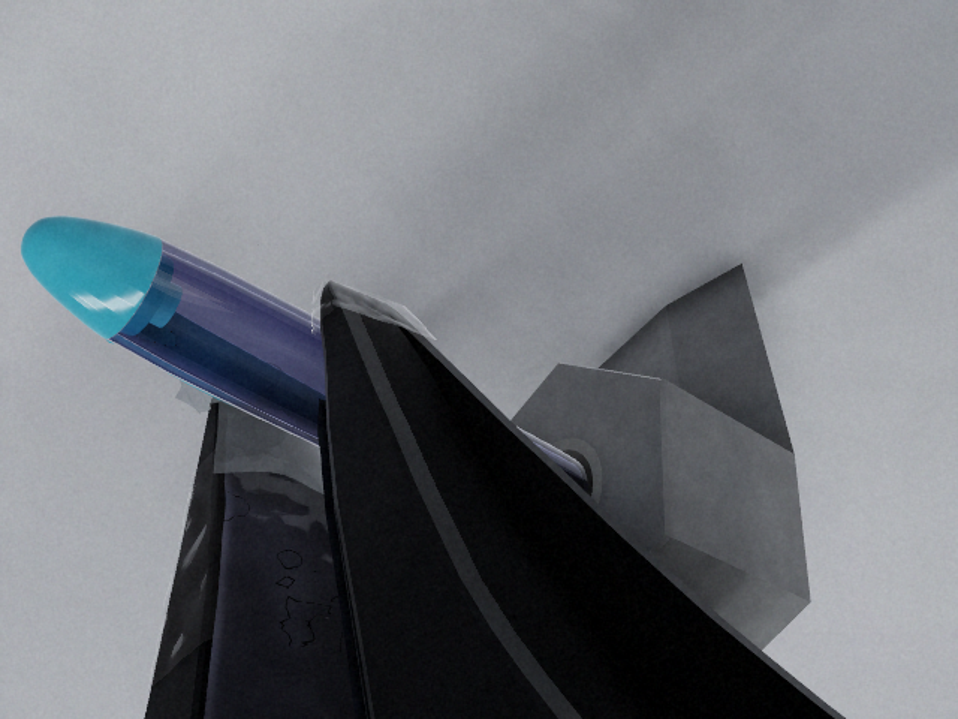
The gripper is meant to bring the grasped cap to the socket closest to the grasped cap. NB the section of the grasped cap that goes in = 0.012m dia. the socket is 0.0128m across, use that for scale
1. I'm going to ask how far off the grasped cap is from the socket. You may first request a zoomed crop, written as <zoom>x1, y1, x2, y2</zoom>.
<zoom>470, 380, 710, 620</zoom>
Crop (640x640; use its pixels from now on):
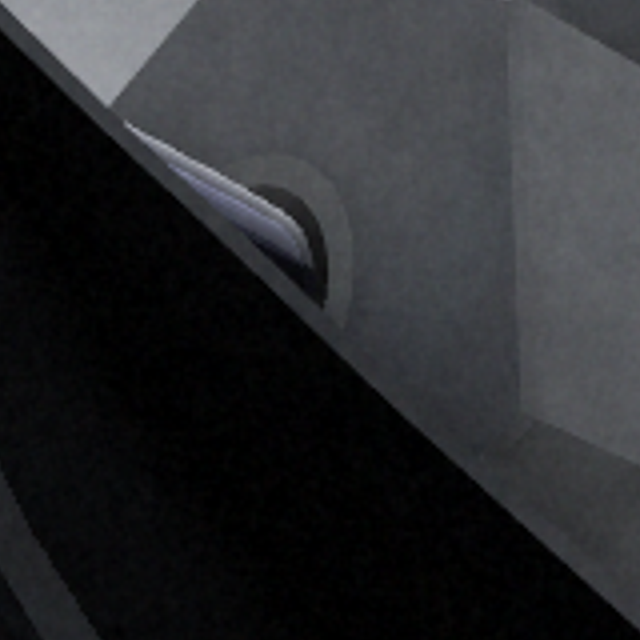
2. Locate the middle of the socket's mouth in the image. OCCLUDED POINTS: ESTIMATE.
[228, 313]
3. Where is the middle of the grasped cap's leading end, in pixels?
[218, 325]
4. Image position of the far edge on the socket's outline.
[152, 279]
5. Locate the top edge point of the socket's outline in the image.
[284, 188]
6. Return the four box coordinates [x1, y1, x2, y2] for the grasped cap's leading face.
[125, 204, 316, 451]
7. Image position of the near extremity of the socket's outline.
[311, 350]
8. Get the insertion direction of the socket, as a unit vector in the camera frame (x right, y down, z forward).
[0.75, 0.39, 0.53]
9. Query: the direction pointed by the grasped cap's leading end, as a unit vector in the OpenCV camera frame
[0.73, 0.43, 0.54]
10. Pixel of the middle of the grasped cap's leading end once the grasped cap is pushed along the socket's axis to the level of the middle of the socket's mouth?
[270, 349]
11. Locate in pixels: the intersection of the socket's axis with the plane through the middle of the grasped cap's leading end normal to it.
[177, 290]
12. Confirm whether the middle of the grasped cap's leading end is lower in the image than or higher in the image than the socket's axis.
lower
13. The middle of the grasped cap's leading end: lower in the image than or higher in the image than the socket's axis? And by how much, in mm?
0.7 mm lower
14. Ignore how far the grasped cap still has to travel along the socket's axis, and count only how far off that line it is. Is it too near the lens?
Yes
